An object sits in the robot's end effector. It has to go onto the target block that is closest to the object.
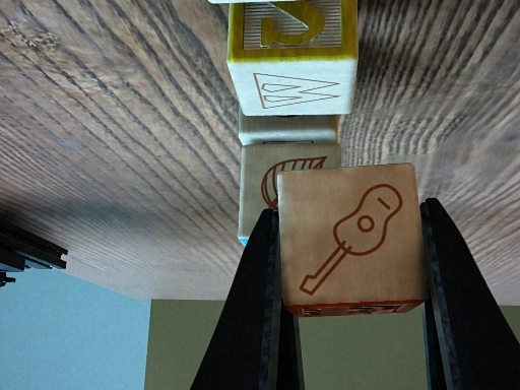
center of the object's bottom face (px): (343, 184)
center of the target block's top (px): (294, 92)
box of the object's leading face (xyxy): [276, 160, 415, 204]
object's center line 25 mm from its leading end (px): (351, 289)
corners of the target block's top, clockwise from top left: (225, 64), (359, 60), (353, 115), (242, 117)
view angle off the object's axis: 73.4°
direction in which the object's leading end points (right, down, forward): [-0.03, -0.96, 0.28]
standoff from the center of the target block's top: 23.0 mm
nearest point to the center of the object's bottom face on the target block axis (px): (293, 180)
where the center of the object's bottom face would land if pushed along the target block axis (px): (342, 97)

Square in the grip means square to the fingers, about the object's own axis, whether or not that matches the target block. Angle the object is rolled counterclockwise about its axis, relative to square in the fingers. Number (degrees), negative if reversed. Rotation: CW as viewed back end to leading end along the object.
-5.2

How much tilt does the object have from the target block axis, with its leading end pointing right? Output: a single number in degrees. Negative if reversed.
-3.6

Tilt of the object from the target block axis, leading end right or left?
left

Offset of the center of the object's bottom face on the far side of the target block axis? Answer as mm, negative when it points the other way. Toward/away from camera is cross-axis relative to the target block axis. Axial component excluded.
3.2

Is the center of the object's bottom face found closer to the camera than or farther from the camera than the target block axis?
farther

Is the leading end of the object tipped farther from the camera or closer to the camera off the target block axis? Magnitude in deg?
closer, 0.4°

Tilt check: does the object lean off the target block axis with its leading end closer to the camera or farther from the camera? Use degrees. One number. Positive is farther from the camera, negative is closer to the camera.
-0.4
